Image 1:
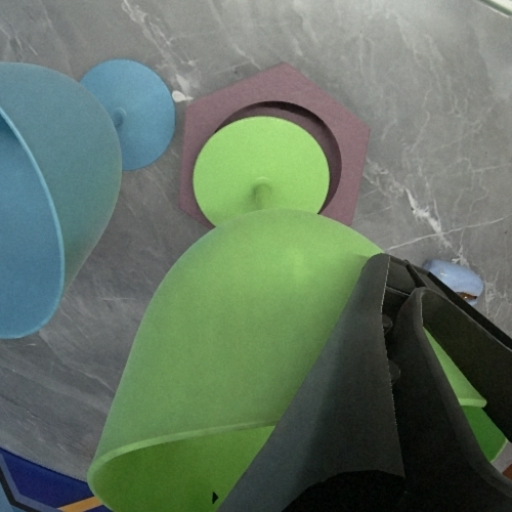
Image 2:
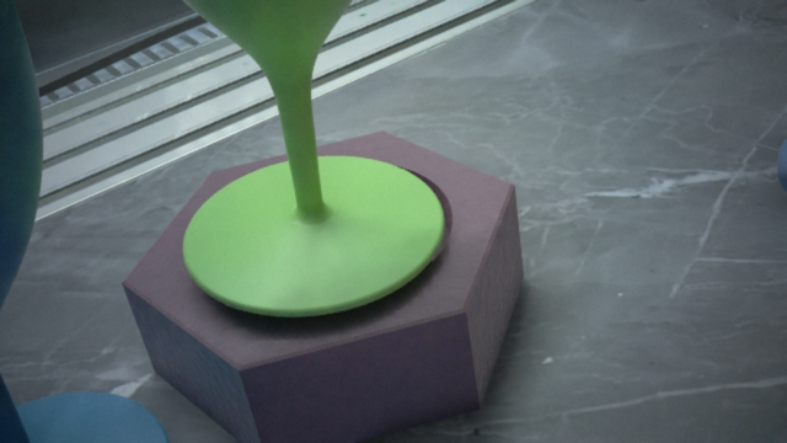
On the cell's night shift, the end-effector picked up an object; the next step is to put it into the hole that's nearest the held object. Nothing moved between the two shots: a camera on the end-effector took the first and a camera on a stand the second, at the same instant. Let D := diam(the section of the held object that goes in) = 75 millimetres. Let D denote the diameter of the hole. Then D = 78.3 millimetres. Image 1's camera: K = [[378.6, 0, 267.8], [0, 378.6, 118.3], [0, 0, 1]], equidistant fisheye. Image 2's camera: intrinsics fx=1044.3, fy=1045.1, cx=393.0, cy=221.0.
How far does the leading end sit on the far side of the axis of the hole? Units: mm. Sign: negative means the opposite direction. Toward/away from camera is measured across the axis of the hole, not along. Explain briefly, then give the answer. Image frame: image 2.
Image 2: leading end at (314, 231), hole at (321, 231)
Image 1: leading end at (261, 182), hole at (273, 170)
Let g be the gap along the axis, d the offset away from image 2's camera, and s the offset to the right in image 2
s ≈ -2.1 mm
In image 2 it looks 0.4 mm out along the axis: 0.83 g + 0.55 d = 0.4
In image 1 it looks 5.4 mm out along the axis: 0.31 g - 0.62 d + 0.72 s = 5.4
Solving: g = 5.9 mm, d = -8.2 mm
So: -8.2
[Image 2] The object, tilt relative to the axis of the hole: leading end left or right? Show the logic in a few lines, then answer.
Leading end at (314, 231)
50 mm back along its center line: (289, 76)
If it were straight, that would be at (277, 75)
The difference has a component of 11.4 px right
At about 3.86 px/mm, that's 11.4 / 3.86 = 3.0 mm
Its back end leans asin(3.0 / 50) = 3° that way, so its leading end points left
So: left
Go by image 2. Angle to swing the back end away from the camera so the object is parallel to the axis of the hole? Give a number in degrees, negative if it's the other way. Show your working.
If it were straight, the object would be seen about 57° from end-on
It's seen about 54° from end-on
Its back end leans 57 - 54 = 3° toward the camera, so its leading end points away from the camera
So: 3
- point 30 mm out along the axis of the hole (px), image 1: (276, 189)
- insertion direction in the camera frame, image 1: [-0.05, -0.17, 0.98]
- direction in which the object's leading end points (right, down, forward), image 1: [-0.07, -0.24, 0.97]
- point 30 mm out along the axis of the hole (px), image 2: (301, 144)
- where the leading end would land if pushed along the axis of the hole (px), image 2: (318, 248)
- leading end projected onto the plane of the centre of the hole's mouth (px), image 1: (261, 179)
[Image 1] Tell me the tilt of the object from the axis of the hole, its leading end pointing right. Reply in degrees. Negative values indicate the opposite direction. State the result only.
-1
